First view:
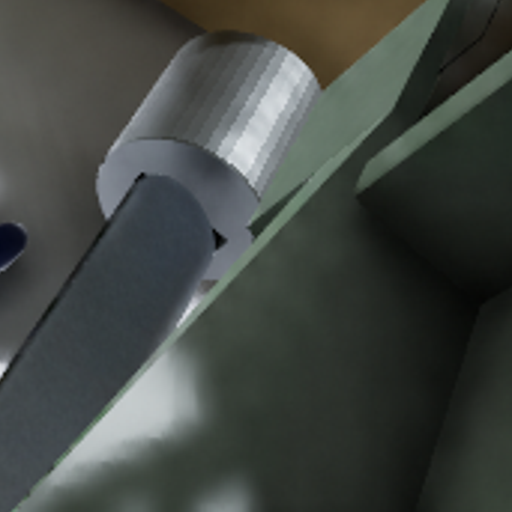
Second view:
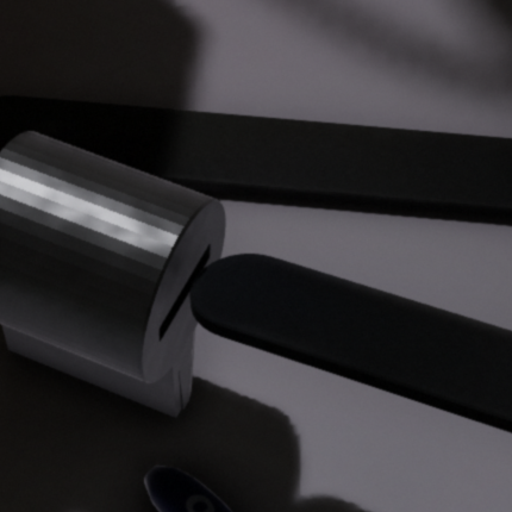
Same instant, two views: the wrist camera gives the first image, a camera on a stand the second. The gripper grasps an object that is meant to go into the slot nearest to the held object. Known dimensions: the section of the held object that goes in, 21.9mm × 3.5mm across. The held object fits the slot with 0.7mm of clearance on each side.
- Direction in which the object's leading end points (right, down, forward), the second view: [-0.86, -0.28, 0.42]
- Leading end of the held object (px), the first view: (187, 197)
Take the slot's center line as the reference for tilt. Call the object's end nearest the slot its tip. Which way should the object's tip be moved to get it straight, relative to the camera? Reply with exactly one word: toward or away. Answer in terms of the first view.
toward
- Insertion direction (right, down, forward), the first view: [0.44, -0.56, 0.70]
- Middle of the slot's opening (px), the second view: (185, 292)
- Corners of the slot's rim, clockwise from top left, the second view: (210, 242), (210, 256), (159, 343), (158, 328)
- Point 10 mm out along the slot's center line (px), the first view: (161, 242)
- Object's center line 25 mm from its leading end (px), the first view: (146, 265)
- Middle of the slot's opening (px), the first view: (179, 211)
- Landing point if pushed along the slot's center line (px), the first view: (194, 187)
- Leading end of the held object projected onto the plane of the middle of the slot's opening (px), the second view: (180, 273)
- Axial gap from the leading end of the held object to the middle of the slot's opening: 3.6 mm
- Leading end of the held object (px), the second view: (197, 280)
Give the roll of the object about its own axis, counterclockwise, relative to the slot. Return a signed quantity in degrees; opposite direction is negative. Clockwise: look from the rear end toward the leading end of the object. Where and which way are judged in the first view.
-10
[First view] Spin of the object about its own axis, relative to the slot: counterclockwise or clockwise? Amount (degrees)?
10° clockwise
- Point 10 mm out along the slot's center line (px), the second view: (231, 309)
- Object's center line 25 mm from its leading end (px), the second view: (313, 317)
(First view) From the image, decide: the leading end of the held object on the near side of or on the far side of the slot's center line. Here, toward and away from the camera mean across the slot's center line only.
Near side
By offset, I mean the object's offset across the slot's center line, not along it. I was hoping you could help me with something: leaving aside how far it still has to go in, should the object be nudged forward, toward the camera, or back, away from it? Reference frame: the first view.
back
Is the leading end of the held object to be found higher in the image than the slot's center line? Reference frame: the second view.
Yes
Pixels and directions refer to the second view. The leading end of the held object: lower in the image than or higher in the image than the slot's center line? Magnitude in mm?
3.1 mm higher
